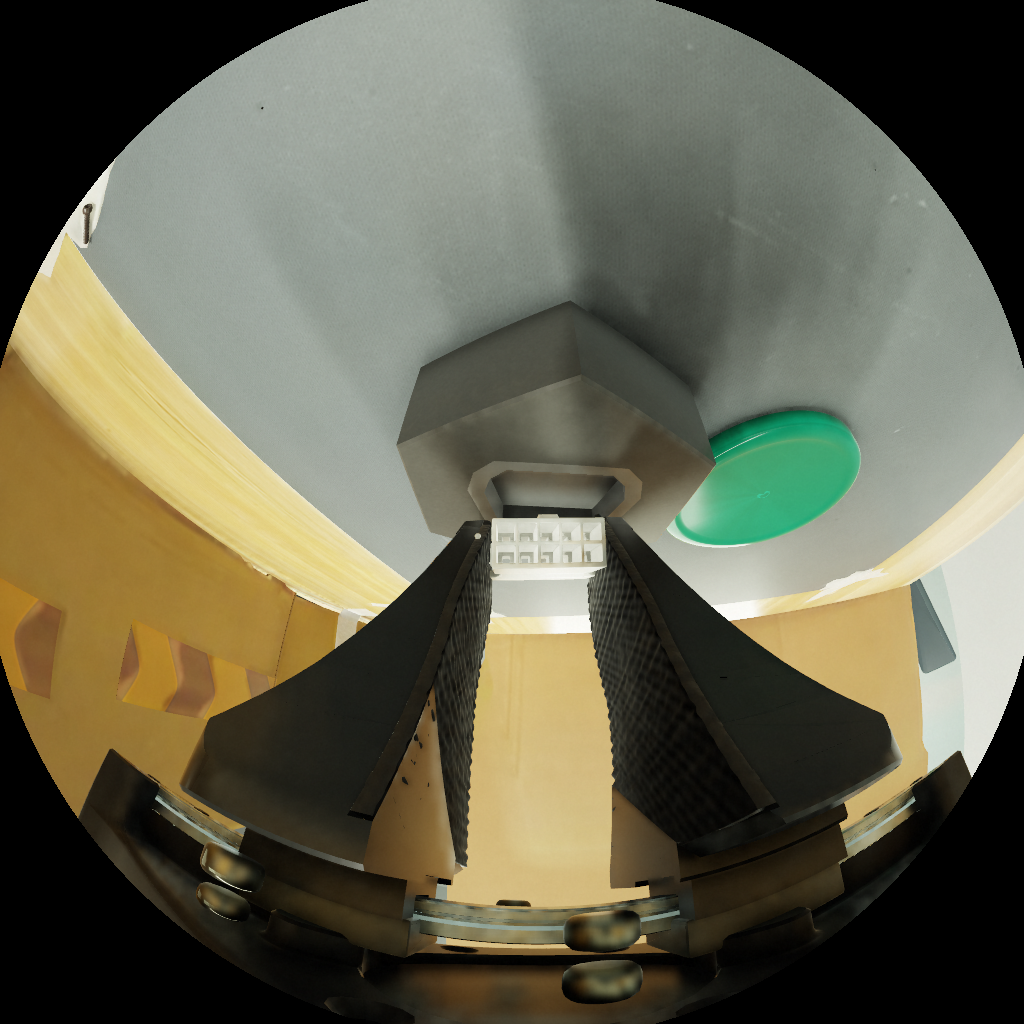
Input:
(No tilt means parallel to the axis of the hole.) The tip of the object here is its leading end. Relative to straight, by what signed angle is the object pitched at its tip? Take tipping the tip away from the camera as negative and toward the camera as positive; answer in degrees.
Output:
+15.5°
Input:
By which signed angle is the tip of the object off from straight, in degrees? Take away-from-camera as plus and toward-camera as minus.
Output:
-15.5°
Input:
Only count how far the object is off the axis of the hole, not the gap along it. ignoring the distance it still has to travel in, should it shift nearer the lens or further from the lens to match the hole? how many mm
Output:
further from the lens, 5.9 mm
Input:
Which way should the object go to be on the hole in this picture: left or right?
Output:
right
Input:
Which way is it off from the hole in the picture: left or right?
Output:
Left
